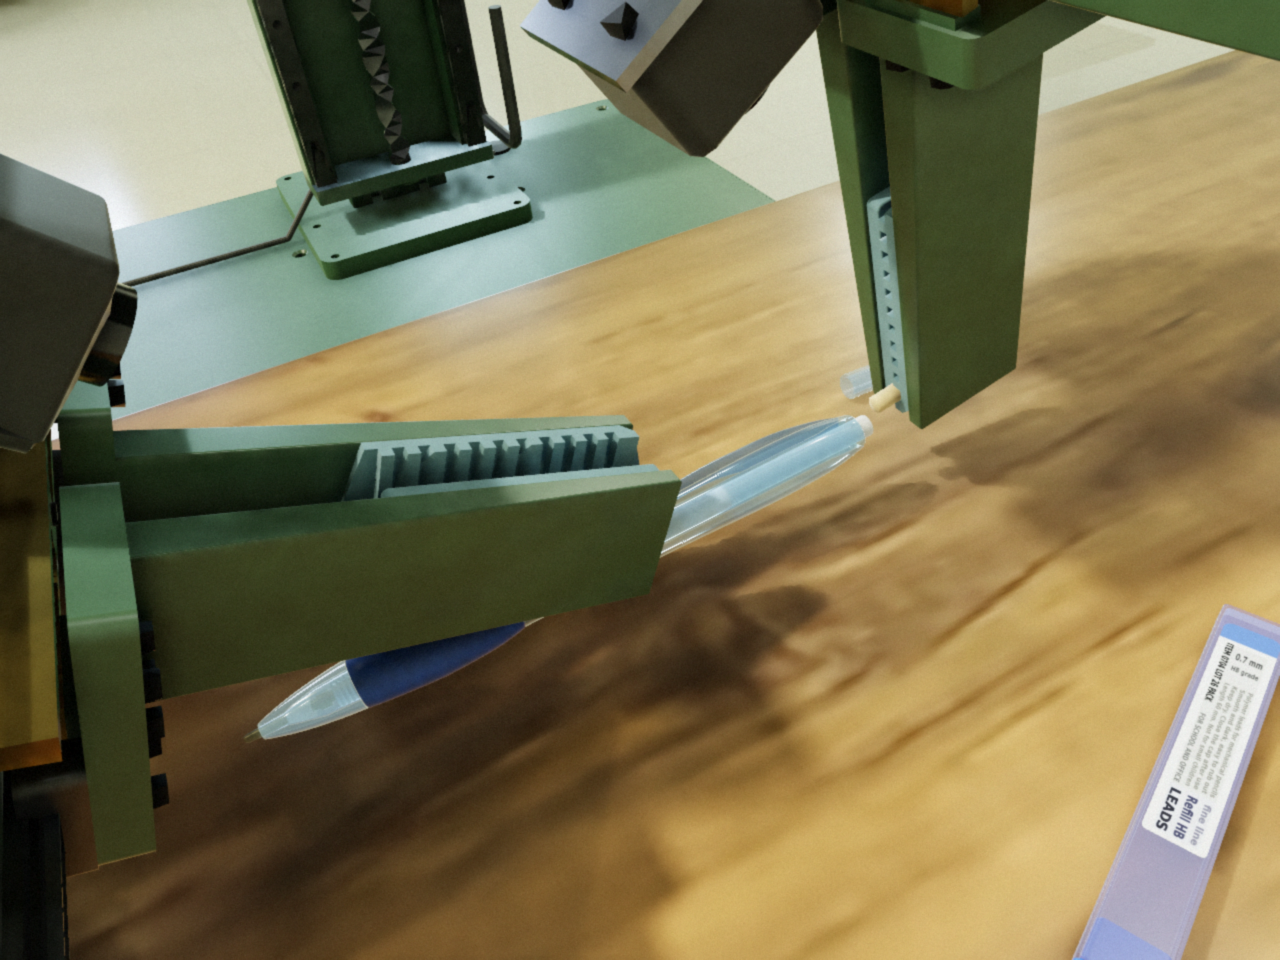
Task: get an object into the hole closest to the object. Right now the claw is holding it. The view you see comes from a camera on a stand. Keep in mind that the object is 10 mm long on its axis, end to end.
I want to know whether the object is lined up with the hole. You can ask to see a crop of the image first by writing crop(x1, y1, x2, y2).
crop(800, 380, 900, 480)
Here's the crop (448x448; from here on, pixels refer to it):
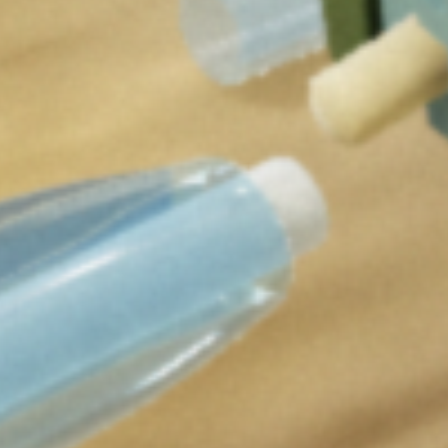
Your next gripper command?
Tilt the object's tail end 5° down in the image and 4° away from the camera, pivoting on its leading end. Move the object 2.7 mm down in the image and 0.5 mm away from the camera. Then push it straight in.
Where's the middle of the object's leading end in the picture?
(331, 115)
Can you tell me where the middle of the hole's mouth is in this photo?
(299, 200)
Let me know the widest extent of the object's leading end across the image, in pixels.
83 px
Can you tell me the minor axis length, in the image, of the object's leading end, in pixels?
35 px
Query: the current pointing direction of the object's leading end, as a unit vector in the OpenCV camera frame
[-0.84, 0.51, -0.18]
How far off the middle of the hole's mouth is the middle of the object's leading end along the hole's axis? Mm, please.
2.9 mm
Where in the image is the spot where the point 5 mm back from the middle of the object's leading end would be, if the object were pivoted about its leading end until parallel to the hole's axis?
(424, 68)
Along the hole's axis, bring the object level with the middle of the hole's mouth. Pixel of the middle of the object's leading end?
(275, 143)
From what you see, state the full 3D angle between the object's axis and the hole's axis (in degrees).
6°
